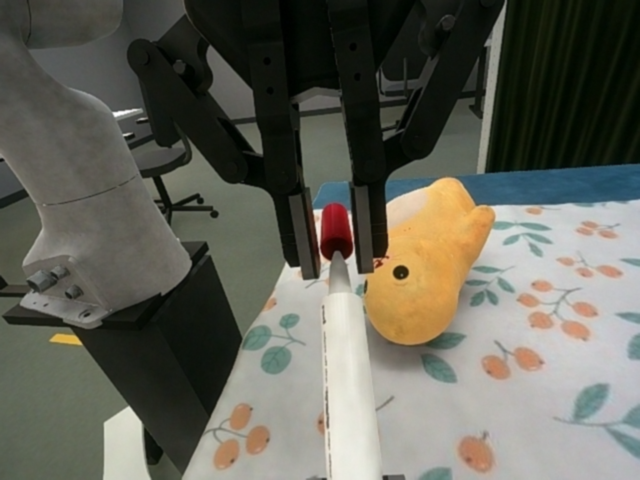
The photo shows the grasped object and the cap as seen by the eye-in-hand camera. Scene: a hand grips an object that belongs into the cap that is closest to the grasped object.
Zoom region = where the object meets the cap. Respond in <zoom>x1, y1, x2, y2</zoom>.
<zoom>300, 220, 400, 320</zoom>
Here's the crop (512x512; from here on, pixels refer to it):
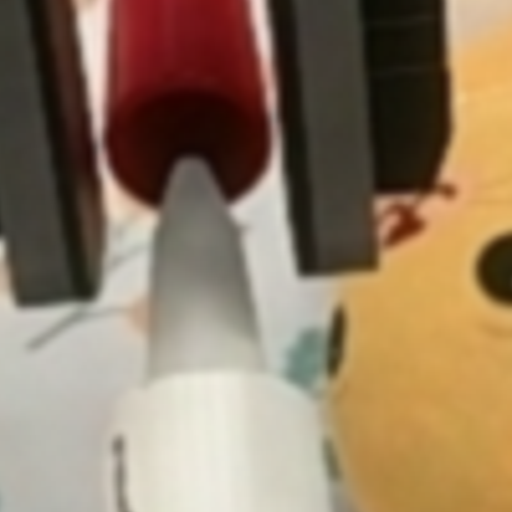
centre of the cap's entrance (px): (188, 152)
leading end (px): (190, 165)
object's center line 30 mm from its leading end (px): (213, 464)
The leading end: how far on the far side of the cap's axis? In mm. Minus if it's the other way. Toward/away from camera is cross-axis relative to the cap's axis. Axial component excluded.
-0.5
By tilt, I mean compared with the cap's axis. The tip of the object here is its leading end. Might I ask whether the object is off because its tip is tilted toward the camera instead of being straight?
Yes
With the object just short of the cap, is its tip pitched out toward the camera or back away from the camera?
Out toward the camera
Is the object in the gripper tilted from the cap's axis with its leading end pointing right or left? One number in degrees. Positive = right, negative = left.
-0.6
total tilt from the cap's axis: 20.8°
